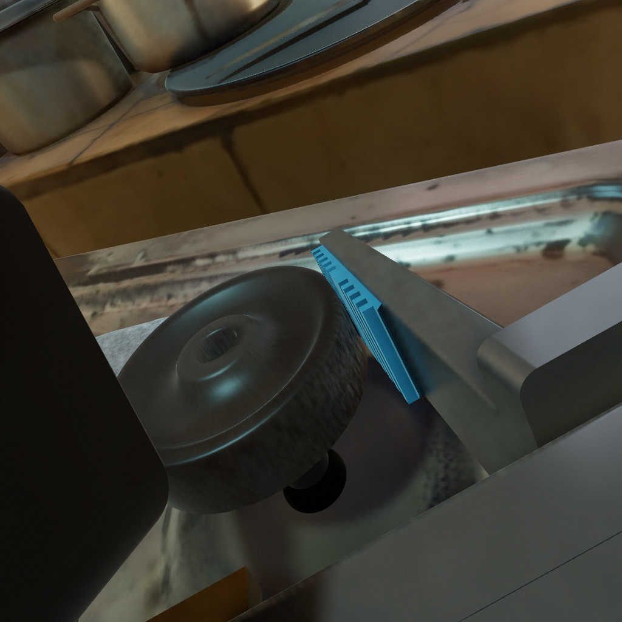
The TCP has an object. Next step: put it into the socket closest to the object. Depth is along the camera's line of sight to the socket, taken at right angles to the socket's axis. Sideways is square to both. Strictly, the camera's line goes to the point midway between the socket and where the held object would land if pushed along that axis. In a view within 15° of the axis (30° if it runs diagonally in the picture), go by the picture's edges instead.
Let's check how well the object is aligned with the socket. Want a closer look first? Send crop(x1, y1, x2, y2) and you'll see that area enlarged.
crop(170, 290, 440, 560)
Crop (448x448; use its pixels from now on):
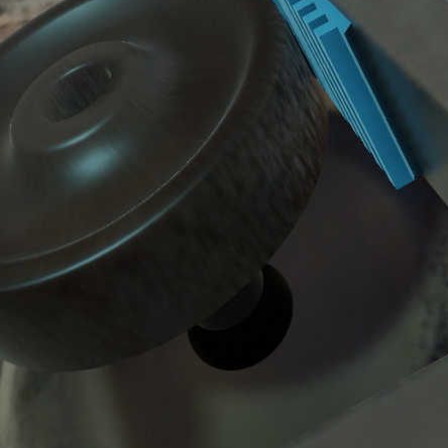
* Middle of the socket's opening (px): (239, 312)
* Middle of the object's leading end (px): (228, 295)
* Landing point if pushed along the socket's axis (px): (240, 310)
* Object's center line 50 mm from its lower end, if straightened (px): (94, 131)
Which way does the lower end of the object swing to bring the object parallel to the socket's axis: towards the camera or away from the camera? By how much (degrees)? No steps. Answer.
Away, 6 deg
